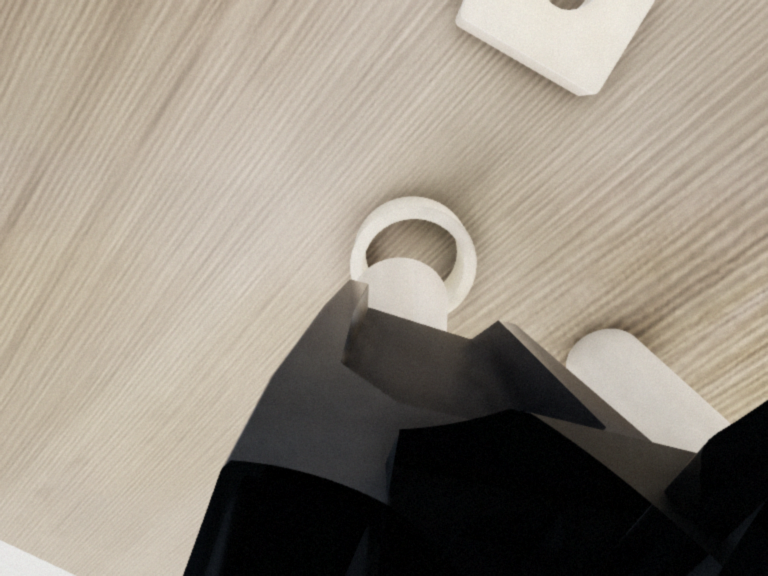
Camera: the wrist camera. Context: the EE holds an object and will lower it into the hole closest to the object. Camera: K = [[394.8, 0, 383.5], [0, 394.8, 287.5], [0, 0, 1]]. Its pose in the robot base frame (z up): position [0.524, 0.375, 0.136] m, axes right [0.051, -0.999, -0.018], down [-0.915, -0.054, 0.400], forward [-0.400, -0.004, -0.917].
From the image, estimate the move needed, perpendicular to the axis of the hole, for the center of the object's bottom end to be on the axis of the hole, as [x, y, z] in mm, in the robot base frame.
[-2.2, -5.3, 0.0]
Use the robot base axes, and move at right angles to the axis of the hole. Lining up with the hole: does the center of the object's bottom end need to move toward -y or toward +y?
-y
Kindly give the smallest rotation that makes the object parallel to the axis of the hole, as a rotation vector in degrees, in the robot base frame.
[-1, 0, 0]
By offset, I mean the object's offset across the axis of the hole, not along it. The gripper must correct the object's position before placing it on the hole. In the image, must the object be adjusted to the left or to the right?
To the right
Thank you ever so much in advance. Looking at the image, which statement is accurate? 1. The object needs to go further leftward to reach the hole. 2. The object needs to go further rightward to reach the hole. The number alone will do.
2
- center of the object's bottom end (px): (399, 302)
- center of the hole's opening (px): (413, 269)
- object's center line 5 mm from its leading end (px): (399, 311)
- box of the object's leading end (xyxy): [350, 256, 447, 344]
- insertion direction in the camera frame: [0.02, -0.40, 0.92]
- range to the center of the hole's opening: 12.8 cm
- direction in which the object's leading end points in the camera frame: [0.00, -0.39, 0.92]
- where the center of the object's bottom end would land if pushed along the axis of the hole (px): (397, 261)
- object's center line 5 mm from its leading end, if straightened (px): (399, 311)
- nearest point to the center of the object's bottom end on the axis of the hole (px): (419, 311)
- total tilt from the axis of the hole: 1.2°
